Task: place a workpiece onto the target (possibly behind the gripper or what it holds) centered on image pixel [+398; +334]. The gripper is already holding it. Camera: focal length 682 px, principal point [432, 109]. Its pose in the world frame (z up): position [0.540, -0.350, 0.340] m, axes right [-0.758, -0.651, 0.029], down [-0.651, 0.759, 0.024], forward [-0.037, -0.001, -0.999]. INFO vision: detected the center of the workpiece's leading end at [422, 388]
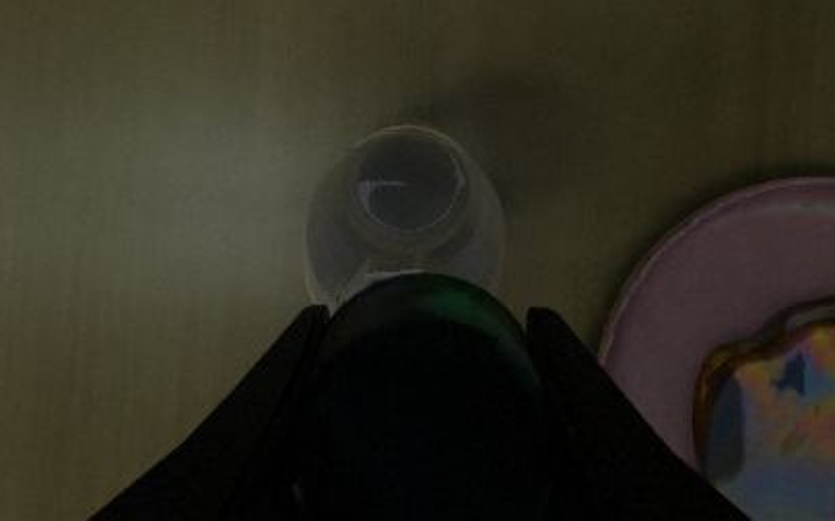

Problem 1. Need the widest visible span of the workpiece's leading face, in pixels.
234
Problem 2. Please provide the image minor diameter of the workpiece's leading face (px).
229
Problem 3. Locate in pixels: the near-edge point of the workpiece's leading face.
[424, 272]
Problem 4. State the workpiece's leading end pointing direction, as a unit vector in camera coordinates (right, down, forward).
[-0.02, -0.01, 1.00]
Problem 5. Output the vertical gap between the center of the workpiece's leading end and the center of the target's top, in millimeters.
31.5
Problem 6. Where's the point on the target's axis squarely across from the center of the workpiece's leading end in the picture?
[393, 415]
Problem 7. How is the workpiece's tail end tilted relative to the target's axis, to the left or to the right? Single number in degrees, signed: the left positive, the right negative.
0
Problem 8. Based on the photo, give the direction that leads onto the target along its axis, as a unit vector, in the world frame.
[0.00, 0.00, -1.00]
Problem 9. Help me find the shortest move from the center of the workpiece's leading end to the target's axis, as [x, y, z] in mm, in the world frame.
[0.7, 5.4, 0.0]
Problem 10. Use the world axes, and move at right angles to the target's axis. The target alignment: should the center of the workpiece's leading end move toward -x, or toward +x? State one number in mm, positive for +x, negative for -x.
0.7
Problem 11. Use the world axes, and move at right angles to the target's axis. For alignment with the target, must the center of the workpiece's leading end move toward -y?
no
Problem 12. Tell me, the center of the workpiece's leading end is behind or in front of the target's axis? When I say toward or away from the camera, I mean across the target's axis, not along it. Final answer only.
in front
